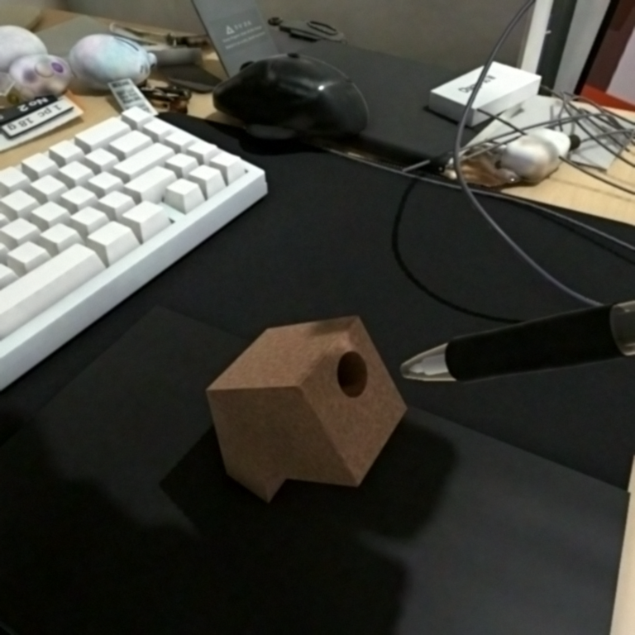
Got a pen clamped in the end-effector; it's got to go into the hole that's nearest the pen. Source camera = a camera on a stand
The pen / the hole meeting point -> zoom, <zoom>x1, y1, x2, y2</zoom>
<zoom>250, 220, 560, 530</zoom>
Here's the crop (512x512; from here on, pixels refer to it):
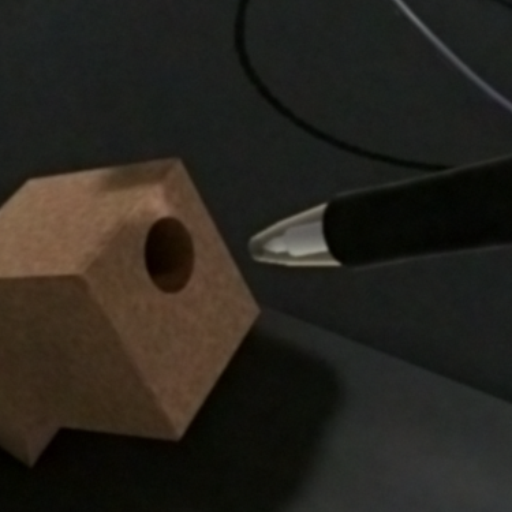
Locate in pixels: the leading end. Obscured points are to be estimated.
(256, 248)
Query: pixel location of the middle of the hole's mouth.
(170, 255)
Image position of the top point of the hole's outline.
(167, 216)
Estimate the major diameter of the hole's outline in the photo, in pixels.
78
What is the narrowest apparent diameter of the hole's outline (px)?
50
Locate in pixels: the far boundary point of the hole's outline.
(194, 253)
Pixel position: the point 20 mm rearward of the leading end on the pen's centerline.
(361, 228)
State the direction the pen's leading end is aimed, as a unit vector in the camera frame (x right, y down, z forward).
[-0.64, 0.21, 0.74]
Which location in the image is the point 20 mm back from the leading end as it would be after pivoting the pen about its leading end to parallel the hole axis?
(369, 241)
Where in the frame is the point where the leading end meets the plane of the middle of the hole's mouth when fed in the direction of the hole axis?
(168, 253)
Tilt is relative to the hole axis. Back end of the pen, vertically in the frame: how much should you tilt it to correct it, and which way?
6°, down
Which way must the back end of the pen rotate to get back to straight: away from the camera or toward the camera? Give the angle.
Away from the camera, 5°
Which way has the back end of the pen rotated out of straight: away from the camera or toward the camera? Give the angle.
Toward the camera, 5°
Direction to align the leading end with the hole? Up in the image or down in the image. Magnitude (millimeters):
0 mm
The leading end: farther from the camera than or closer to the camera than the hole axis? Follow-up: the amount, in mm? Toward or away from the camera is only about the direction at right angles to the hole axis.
0 mm
